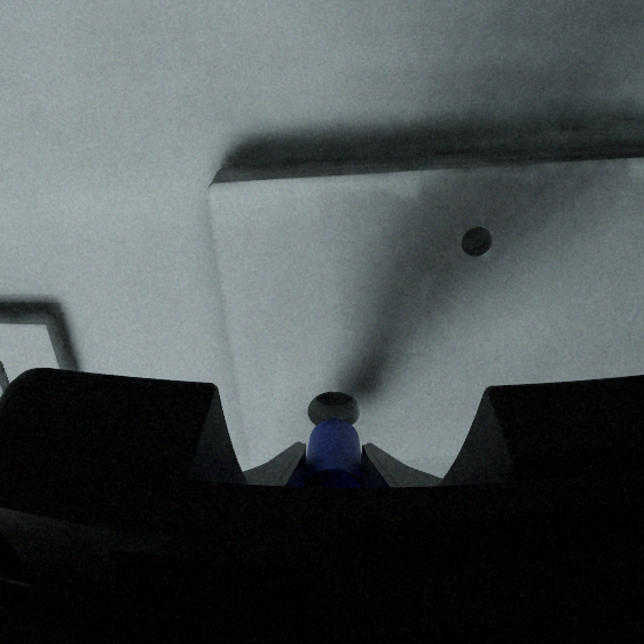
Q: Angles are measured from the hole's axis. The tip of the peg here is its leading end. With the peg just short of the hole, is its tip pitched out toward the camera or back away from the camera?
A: Back away from the camera
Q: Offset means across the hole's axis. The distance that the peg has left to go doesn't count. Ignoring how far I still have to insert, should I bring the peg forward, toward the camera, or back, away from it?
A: I should bring it forward.
